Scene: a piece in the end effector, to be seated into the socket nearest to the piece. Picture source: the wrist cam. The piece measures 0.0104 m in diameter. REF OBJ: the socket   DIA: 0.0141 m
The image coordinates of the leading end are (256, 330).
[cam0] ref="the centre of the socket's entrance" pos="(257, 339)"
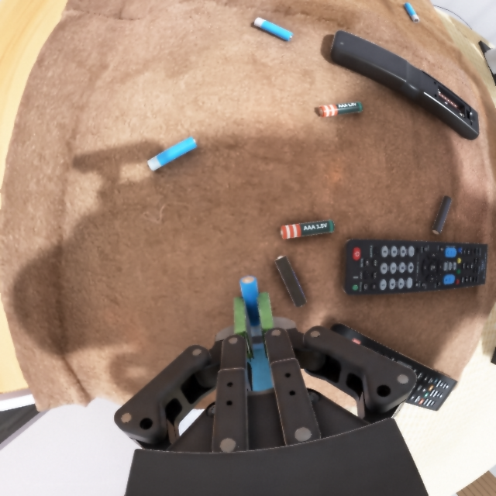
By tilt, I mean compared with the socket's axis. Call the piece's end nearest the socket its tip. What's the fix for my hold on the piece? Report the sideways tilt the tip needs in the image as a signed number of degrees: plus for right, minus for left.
-2°
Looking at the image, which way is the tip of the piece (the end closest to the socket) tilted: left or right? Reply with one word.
right
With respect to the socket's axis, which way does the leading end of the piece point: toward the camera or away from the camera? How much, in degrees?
Away, 21°
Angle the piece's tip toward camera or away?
toward
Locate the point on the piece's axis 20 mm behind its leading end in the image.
(252, 309)
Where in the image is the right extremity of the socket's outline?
(267, 338)
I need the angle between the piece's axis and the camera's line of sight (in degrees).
48°
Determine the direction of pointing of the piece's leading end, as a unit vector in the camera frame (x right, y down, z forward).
[0.14, 0.91, 0.39]
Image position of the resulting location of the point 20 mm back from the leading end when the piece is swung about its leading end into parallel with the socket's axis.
(253, 304)
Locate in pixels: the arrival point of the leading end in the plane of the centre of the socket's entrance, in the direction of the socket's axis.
(257, 338)
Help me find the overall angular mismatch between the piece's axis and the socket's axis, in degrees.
21°
